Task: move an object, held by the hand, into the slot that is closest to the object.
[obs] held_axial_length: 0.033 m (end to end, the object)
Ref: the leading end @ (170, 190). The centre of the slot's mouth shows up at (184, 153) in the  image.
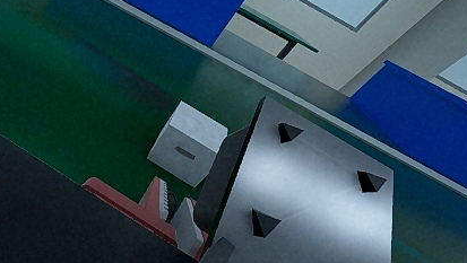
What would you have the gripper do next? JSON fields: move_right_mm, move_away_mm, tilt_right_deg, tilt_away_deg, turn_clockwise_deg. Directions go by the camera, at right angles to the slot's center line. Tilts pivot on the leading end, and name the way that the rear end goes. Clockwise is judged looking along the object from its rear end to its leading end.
{"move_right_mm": 1.0, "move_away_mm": -3.1, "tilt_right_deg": 5, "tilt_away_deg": -17, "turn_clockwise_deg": 0}
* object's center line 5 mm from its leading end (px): (167, 198)
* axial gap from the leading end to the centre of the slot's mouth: 32.7 mm
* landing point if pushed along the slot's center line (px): (182, 155)
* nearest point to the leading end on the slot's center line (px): (173, 188)
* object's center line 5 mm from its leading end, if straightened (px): (168, 197)
